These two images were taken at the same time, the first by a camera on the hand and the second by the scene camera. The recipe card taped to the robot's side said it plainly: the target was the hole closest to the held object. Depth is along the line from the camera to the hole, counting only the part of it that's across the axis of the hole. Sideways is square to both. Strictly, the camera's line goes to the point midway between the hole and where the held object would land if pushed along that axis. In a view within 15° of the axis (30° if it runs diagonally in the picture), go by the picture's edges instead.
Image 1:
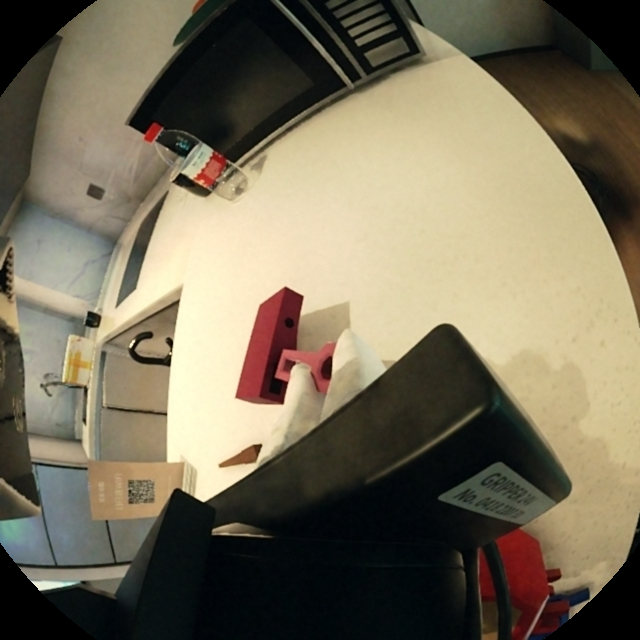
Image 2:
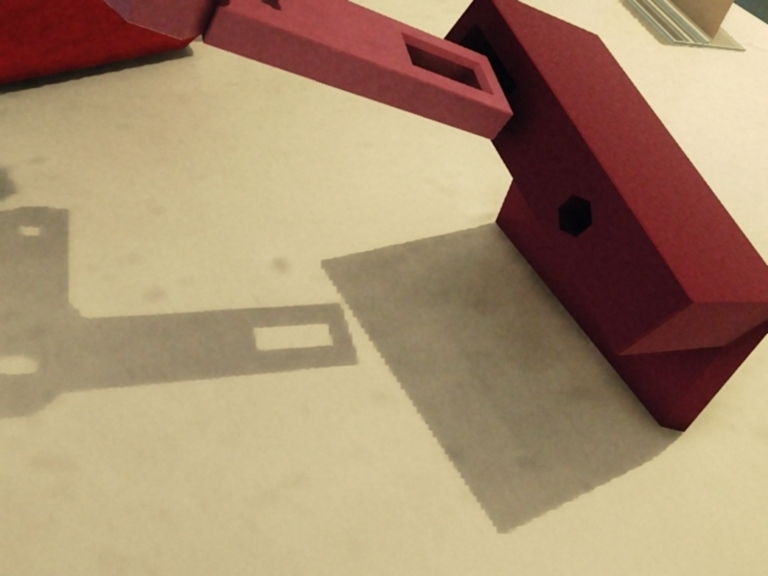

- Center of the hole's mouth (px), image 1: (277, 378)
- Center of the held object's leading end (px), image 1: (283, 364)
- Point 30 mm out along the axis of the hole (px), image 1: (301, 374)
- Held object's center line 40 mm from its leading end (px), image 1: (319, 371)
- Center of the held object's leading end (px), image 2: (489, 98)
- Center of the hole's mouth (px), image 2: (483, 68)
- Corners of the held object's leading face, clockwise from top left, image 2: (487, 56), (514, 114), (492, 141), (467, 83)
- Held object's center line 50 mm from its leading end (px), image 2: (279, 19)
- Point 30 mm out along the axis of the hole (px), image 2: (384, 37)
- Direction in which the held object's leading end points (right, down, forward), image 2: [0.85, 0.16, 0.51]
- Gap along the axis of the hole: 4 mm
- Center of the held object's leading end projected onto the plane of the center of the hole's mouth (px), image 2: (500, 101)
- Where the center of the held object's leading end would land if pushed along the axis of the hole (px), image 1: (280, 365)
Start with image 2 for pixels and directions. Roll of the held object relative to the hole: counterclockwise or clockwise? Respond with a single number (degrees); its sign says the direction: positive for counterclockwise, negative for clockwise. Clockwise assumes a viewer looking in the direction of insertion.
1
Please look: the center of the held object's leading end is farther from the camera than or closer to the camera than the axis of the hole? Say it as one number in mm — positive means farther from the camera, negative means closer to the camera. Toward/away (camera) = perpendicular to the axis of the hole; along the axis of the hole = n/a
-8
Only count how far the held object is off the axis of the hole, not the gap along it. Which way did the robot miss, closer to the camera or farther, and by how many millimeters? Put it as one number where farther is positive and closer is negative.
-8 mm
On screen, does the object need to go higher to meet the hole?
Yes
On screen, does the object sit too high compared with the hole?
No
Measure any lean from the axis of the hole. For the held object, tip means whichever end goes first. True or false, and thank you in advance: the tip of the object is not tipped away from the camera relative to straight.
True
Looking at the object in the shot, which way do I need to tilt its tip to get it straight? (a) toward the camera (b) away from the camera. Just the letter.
b
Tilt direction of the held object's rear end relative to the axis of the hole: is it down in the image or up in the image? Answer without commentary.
Up
